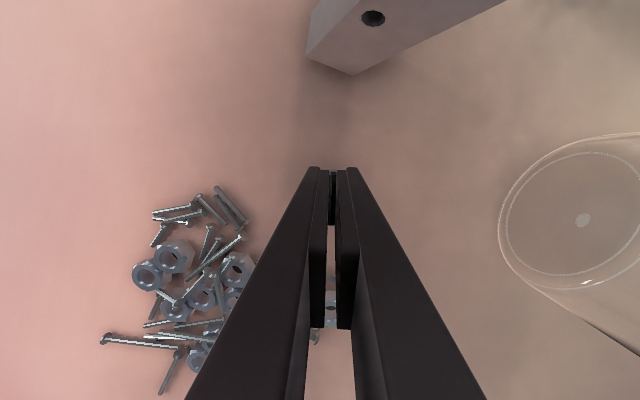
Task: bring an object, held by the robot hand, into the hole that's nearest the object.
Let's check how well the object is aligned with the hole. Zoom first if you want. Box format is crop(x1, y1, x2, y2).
crop(140, 0, 510, 370)
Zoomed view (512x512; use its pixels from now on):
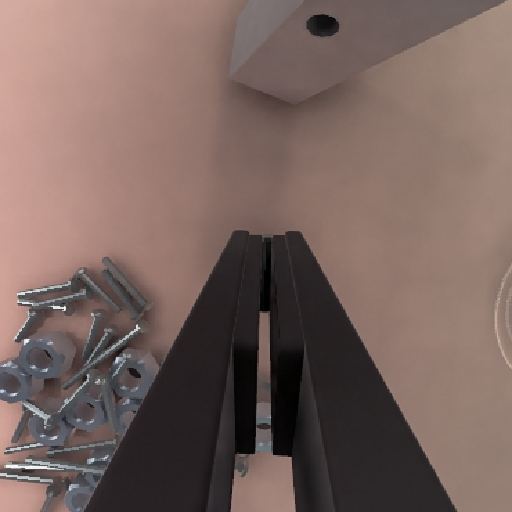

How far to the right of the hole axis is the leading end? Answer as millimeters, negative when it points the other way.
-3.1

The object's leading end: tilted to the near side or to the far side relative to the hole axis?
far side

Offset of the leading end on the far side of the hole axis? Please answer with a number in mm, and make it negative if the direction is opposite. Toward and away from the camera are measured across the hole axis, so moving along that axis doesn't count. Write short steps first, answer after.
Leading end at (266, 233), hole at (322, 26)
Gap along the axis ≈ 43.3 mm
Pushed straight in, it lands at (304, 39)
Its miss has a component of 15.8 px to the far side
Scale that way ≈ 3.05 px/mm
Offset = 15.8 / 3.05 = 5.2 mm
=> 5.2

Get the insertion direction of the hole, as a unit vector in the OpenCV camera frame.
[0.18, -0.96, -0.22]

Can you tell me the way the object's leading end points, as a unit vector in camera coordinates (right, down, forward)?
[0.03, -1.00, -0.04]

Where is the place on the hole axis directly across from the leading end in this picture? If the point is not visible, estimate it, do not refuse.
(279, 236)
